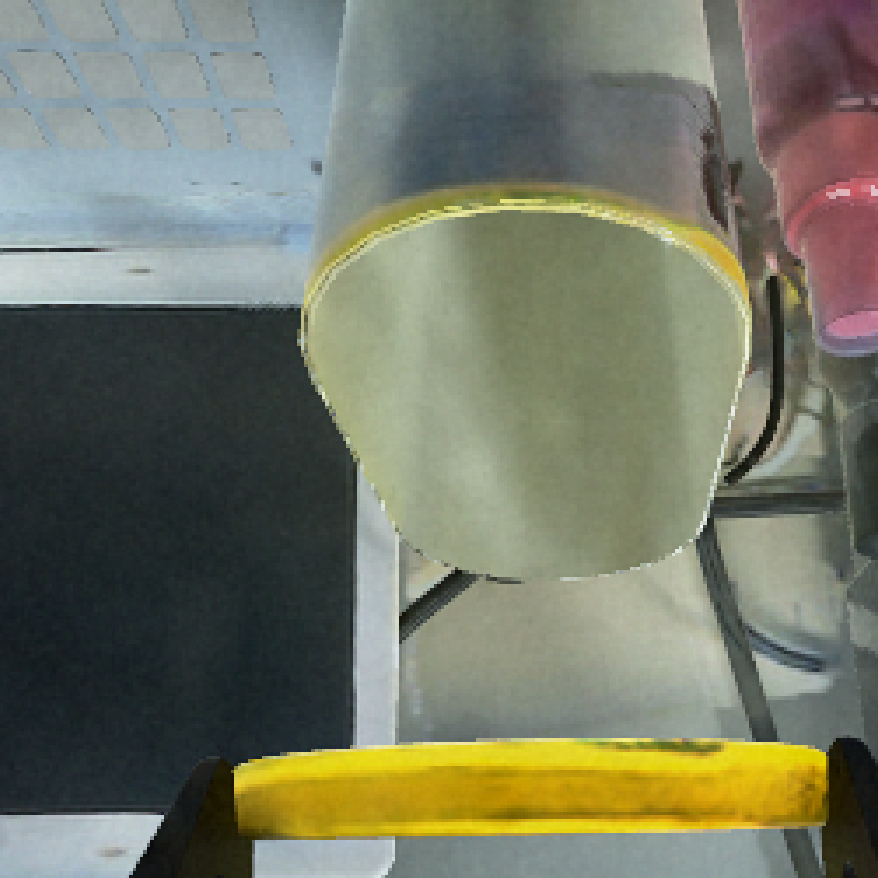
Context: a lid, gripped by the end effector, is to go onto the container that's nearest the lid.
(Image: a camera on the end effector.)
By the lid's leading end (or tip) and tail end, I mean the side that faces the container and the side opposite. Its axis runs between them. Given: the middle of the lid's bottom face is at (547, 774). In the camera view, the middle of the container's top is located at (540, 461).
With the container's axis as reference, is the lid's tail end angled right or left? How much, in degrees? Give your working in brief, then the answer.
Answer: Leading end at (547, 774)
10 mm back along its center line: (548, 827)
If it were straight, that would be at (547, 827)
The difference has a component of 0.4 px right
At about 5.17 px/mm, that's 0.4 / 5.17 = 0.1 mm
Its tail end leans asin(0.1 / 10) = 1° that way, so its leading end points left
Final answer: Right, 1 degree

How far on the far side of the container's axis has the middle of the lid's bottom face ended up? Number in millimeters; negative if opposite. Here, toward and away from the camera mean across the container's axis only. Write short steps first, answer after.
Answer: Leading end at (547, 774), container at (540, 461)
Gap along the axis ≈ 70.9 mm
Pushed straight on, it lands at (542, 452)
Its miss has a component of 9.4 px towards the camera
Scale that way ≈ 2.07 px/mm
Offset = 9.4 / 2.07 = 4.5 mm
Final answer: -4.5

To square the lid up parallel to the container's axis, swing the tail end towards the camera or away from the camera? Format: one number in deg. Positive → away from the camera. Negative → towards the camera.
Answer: -4

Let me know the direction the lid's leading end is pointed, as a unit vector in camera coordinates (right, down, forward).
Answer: [-0.02, -0.97, 0.26]

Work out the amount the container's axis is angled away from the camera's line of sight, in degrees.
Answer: 63 degrees

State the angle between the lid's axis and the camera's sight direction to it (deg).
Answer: 87 degrees

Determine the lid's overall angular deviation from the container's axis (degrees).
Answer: 4 degrees
